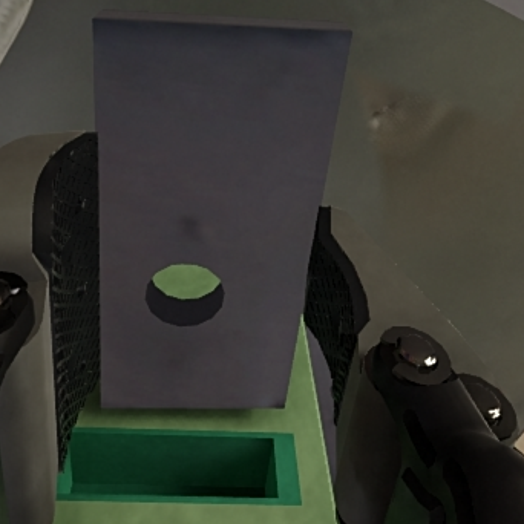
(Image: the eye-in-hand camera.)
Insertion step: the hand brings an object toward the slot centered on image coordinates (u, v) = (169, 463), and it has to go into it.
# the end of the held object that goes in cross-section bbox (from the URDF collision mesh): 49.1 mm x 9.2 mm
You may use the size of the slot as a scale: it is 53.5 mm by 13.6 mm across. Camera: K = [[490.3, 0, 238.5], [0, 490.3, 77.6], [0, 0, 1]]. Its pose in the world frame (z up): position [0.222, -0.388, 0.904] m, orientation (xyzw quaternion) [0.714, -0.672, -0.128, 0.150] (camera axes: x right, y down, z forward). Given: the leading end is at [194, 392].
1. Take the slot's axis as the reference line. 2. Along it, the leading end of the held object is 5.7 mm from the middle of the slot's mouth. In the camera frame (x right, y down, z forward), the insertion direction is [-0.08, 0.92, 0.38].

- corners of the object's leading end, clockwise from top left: [108, 376], [280, 377], [284, 408], [100, 408]
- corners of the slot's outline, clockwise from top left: [68, 432], [273, 438], [278, 498], [50, 493]
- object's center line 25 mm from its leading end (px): [197, 320]
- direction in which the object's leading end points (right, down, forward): [-0.06, 0.94, 0.33]
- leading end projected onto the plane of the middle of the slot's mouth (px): [193, 406]
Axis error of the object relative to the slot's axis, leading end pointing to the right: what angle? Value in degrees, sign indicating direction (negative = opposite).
1.0
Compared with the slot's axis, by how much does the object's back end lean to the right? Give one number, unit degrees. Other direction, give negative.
-1.0
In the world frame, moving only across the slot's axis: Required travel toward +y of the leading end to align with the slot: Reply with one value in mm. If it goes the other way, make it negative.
5
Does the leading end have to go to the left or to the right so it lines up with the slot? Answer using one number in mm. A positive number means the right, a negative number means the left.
-6
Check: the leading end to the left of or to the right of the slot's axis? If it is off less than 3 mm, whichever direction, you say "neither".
right
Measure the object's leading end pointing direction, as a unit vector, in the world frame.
[-1.00, 0.00, 0.06]
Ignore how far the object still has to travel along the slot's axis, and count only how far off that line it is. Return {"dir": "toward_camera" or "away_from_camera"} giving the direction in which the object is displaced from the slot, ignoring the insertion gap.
{"dir": "away_from_camera"}
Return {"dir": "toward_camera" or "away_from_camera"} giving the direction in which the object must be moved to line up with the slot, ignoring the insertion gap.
{"dir": "toward_camera"}
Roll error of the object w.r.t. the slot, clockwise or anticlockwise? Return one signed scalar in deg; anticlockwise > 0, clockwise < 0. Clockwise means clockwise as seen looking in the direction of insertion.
0.9
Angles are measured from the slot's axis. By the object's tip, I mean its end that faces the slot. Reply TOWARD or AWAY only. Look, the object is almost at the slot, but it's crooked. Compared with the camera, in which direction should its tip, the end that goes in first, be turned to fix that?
AWAY
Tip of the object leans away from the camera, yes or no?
No
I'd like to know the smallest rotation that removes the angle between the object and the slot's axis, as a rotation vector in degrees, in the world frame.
[0, -3, -1]
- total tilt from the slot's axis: 3.5°
